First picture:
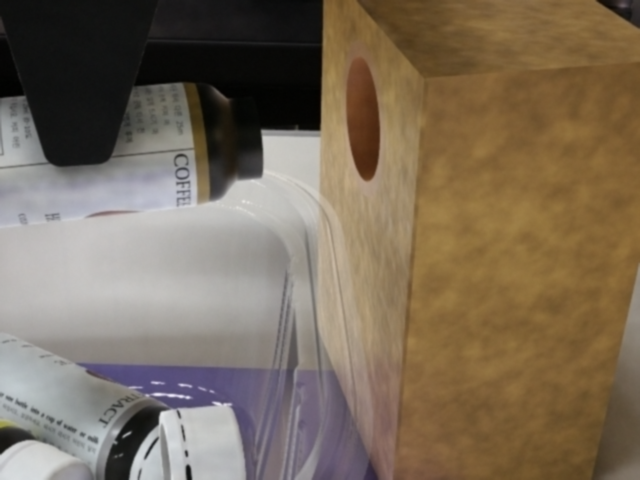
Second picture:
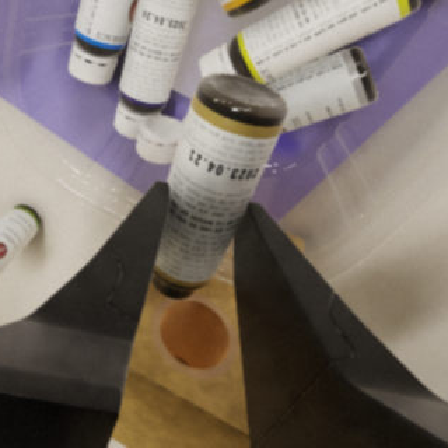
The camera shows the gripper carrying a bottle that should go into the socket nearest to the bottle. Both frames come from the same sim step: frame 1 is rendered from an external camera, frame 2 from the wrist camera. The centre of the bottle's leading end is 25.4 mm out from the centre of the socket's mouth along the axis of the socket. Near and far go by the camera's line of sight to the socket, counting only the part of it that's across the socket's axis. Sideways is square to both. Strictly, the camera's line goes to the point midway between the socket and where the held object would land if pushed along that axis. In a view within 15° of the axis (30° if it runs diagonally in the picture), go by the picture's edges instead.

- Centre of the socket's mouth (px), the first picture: (362, 119)
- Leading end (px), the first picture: (256, 138)
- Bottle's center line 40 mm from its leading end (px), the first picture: (44, 158)
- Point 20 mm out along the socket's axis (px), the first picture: (270, 126)
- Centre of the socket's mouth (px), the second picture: (194, 332)
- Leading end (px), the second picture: (173, 278)
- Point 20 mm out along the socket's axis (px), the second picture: (210, 298)
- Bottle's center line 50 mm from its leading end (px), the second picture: (220, 156)
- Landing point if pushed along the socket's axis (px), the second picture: (157, 323)
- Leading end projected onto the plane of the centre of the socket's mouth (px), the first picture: (381, 127)

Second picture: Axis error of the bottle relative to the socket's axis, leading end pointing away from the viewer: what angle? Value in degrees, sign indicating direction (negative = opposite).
-1

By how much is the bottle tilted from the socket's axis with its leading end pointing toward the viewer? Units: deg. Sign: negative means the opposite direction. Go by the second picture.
1

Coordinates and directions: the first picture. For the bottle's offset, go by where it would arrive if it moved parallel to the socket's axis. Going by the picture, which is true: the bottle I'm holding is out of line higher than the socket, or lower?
lower

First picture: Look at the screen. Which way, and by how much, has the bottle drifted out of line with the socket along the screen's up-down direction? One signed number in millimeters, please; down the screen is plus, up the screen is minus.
+2 mm
